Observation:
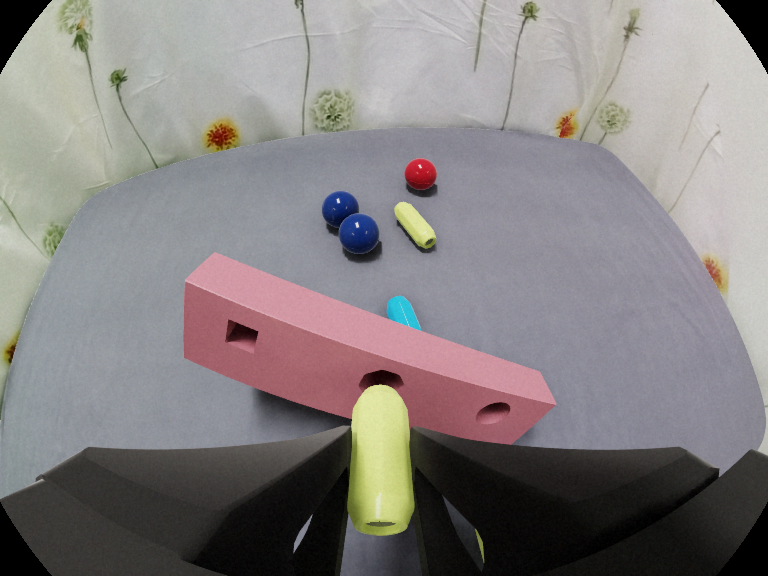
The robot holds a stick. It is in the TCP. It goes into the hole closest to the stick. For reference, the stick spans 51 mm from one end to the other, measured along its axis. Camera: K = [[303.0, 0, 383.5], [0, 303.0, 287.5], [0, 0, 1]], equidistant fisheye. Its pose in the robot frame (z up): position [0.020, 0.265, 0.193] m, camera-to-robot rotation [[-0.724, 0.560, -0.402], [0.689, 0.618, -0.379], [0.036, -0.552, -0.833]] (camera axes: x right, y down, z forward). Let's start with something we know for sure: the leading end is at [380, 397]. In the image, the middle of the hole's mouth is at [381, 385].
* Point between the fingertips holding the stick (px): [380, 445]
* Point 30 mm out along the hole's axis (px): [381, 444]
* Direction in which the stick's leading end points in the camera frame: [-0.01, -0.40, 0.91]
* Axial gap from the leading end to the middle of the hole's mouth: 16 mm
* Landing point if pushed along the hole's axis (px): [380, 368]
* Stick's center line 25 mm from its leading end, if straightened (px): [380, 455]
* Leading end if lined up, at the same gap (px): [381, 414]

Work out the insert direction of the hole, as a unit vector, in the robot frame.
[-0.62, -0.64, -0.45]

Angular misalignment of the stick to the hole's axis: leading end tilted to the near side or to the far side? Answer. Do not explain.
Far side

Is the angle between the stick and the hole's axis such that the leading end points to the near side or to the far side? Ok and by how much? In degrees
Far side, 6°

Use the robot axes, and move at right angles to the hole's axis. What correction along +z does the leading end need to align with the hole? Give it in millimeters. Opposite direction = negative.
-10

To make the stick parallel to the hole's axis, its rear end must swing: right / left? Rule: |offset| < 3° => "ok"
ok

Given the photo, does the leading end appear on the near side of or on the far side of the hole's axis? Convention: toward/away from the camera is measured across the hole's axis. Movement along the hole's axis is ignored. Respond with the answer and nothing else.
Near side

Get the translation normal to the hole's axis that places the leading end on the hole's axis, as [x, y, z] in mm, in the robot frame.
[2.8, 4.2, -9.8]
